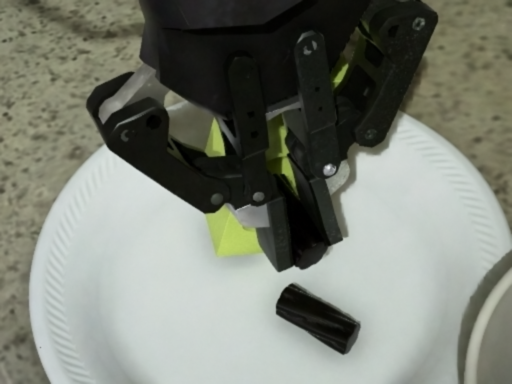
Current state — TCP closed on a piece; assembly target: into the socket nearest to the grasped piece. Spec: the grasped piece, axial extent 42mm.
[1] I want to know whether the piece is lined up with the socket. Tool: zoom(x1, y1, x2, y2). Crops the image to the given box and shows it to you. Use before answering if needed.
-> zoom(170, 110, 370, 310)
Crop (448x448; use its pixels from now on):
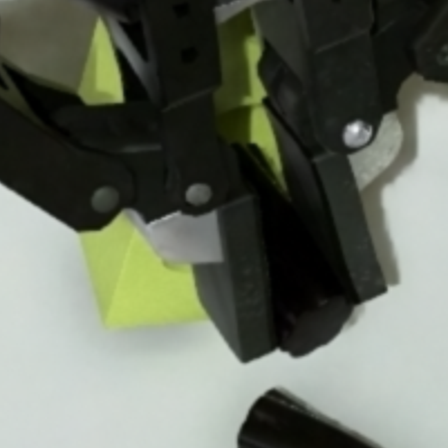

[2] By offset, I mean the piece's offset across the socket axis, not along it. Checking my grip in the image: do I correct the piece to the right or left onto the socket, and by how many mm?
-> Right, 5.7 mm

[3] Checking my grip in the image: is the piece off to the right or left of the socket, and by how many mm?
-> Left, 5.7 mm
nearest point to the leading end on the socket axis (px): x=249, y=158
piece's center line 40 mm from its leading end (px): x=319, y=322

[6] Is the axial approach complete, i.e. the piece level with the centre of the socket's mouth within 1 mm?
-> no
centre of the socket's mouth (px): x=242, y=135
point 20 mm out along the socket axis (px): x=269, y=217
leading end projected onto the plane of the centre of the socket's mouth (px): x=214, y=144
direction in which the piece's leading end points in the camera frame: [-0.44, -0.71, 0.55]

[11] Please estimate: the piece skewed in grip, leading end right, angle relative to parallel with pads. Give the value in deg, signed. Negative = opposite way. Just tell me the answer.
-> -2.0
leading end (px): x=221, y=167

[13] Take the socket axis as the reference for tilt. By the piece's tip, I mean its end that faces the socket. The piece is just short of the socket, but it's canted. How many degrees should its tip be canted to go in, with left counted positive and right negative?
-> -12.2°

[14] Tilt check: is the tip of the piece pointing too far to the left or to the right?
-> left
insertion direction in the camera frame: [-0.24, -0.78, 0.58]
